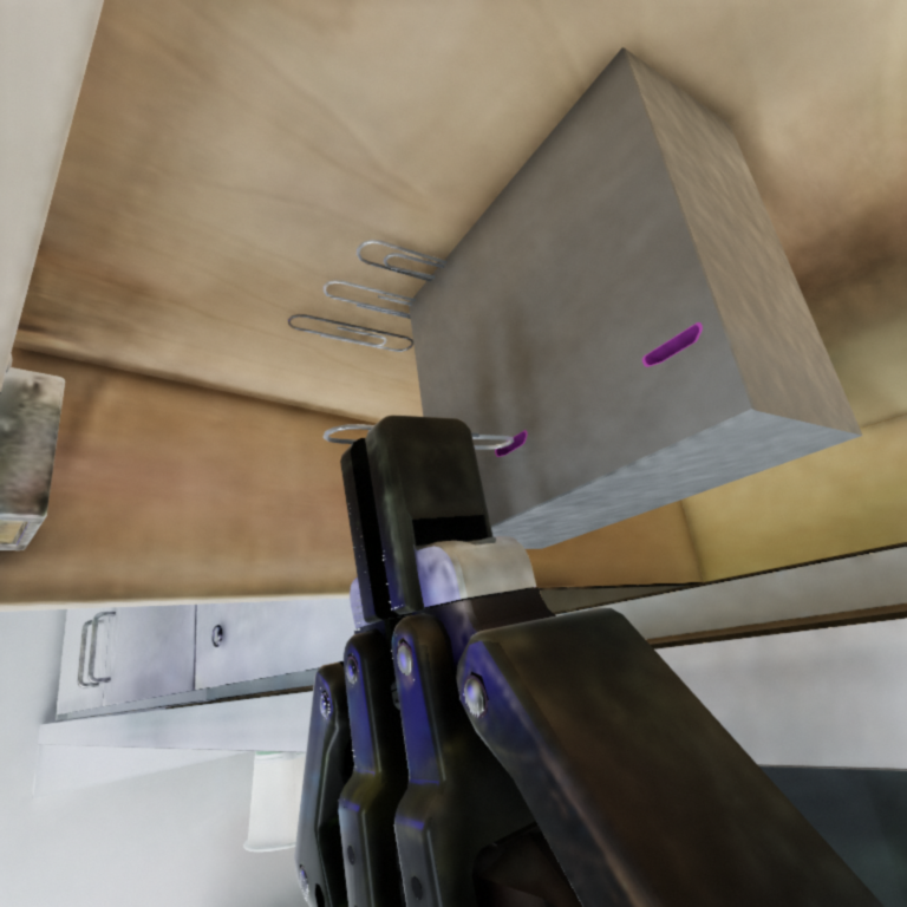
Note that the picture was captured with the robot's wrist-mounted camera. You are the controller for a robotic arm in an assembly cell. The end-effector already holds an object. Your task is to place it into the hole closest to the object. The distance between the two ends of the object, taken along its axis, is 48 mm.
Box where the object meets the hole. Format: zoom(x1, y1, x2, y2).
zoom(450, 390, 570, 510)
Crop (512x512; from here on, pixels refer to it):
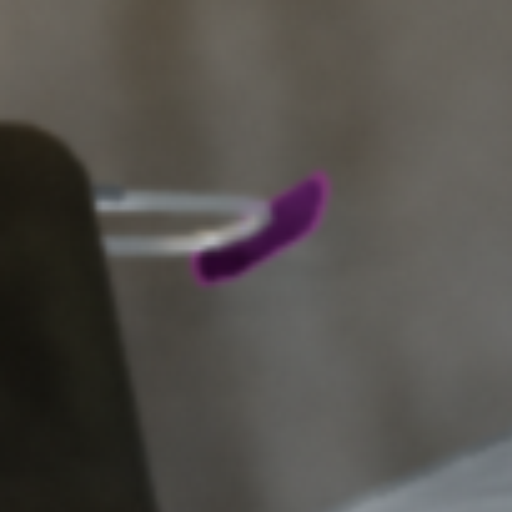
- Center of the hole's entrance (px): [259, 236]
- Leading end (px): [253, 229]
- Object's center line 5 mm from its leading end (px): [186, 226]
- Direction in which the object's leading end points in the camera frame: [0.83, 0.02, 0.56]
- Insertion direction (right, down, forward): [0.83, 0.08, 0.55]
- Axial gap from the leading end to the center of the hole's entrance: 1 mm
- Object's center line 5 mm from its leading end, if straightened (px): [185, 221]
